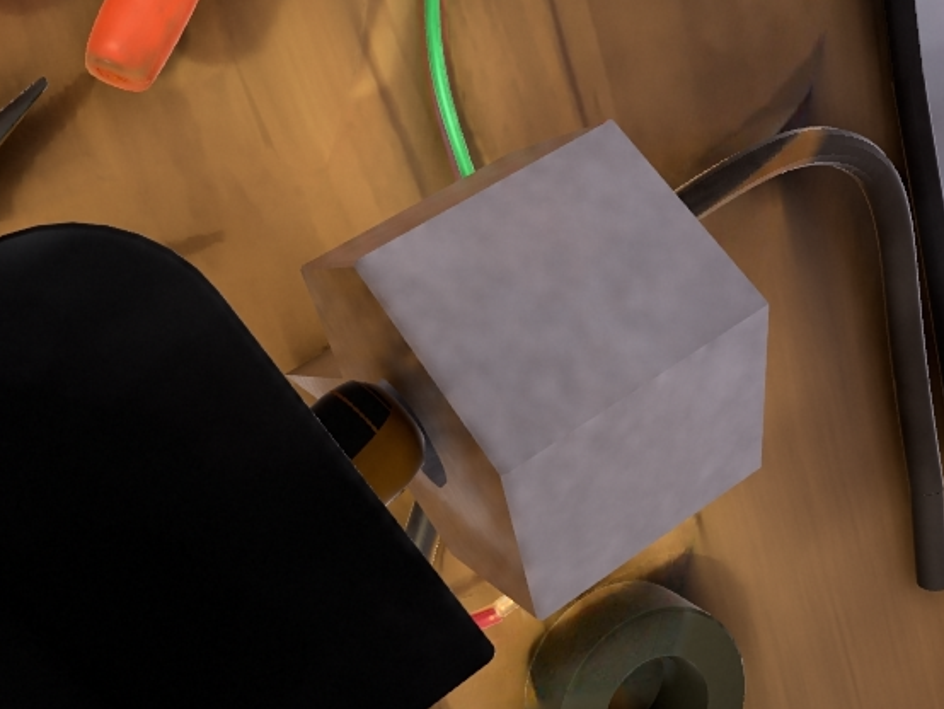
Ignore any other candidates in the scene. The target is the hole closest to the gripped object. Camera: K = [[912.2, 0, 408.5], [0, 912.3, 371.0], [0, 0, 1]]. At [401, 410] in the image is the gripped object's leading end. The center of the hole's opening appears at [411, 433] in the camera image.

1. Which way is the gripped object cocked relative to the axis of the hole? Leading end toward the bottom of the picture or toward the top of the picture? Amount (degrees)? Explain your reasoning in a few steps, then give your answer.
Leading end at [401, 410]
10 mm back along its center line: [342, 462]
If it were straight, that would be at [334, 450]
The difference has a component of 13.8 px toward the bottom of the picture
At about 7.96 px/mm, that's 13.8 / 7.96 = 1.7 mm
Its rear end leans asin(1.7 / 10) = 10° that way, so its leading end points toward the top of the picture
=> 10° up
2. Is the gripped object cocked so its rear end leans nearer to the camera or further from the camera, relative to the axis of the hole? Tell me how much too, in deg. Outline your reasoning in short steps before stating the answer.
If it were straight, the gripped object would be seen about 78° from end-on
It's seen about 78° from end-on
Its rear end leans 78 - 78 = 0°
=> 0°
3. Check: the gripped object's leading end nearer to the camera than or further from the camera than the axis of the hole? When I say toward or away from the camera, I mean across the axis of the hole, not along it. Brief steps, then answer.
Leading end at [401, 410], hole at [411, 433]
Gap along the axis ≈ 0.6 mm
Pushed straight in, it lands at [404, 408]
Its miss has a component of 7.9 px nearer to the camera
Scale that way ≈ 1.6 px/mm
Offset = 7.9 / 1.6 = 4.9 mm
=> Nearer
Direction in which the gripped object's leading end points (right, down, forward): [0.73, -0.64, 0.24]
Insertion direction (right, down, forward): [0.83, -0.50, 0.24]
